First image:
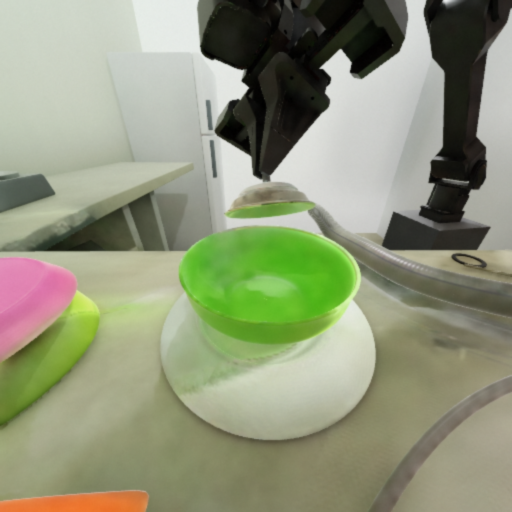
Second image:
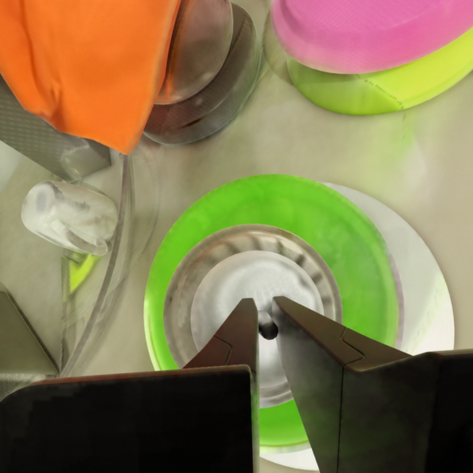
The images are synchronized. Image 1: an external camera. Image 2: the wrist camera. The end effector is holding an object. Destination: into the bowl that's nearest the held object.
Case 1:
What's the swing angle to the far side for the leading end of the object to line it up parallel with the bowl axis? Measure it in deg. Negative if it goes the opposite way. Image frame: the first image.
+26
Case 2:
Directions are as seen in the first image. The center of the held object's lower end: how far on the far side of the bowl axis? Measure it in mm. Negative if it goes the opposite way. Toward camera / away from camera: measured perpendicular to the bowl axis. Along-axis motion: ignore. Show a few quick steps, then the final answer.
The first image: leading end at (269, 212), bowl at (268, 257)
The second image: leading end at (253, 312), bowl at (251, 297)
Let g be the gap along the axis, d the offset away from the first image's camera, and s the offset to the right in the first image
s ≈ -0.3 mm
In the first image it looks 41.8 mm out along the axis: 0.86 g + 0.51 d = 41.8
In the second image it looks -2.3 mm out along the axis: 0.35 g - 0.87 d + 0.36 s = -2.3
Solving: g = 38.0 mm, d = 17.8 mm
Answer: +17.8
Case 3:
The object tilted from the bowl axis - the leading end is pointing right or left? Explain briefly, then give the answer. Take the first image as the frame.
Leading end at (269, 212)
30 mm back along its center line: (266, 178)
If it were straight, that would be at (270, 177)
The difference has a component of 4.3 px left
At about 1.14 px/mm, that's 4.3 / 1.14 = 3.8 mm
Its tail end leans asin(3.8 / 30) = 7° that way, so its leading end points right
Answer: right
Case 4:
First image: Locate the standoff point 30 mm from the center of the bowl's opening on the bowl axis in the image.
(269, 227)
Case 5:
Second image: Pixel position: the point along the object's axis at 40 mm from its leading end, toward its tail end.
(266, 327)
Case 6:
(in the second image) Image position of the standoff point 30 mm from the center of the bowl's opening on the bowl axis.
(231, 292)
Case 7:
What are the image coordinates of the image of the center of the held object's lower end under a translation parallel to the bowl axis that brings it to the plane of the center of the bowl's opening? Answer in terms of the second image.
(276, 314)
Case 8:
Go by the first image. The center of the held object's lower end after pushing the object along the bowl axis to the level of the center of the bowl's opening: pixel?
(268, 248)
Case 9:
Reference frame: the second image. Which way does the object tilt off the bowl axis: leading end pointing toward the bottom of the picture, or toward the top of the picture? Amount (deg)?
up, 4°
